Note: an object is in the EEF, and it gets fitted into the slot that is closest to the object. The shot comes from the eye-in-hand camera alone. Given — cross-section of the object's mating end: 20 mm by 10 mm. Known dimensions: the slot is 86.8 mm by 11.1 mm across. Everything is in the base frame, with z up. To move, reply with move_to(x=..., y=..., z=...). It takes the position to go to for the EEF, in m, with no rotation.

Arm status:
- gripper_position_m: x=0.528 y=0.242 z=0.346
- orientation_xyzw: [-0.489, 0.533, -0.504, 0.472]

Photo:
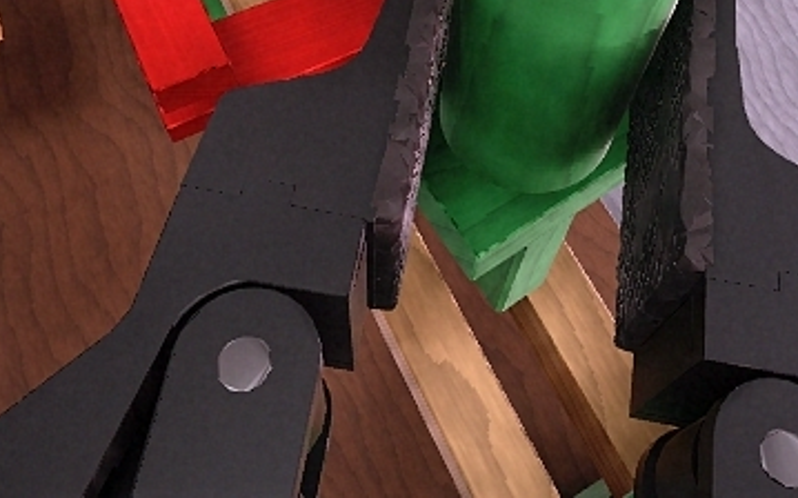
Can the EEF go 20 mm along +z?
move_to(x=0.528, y=0.242, z=0.366)
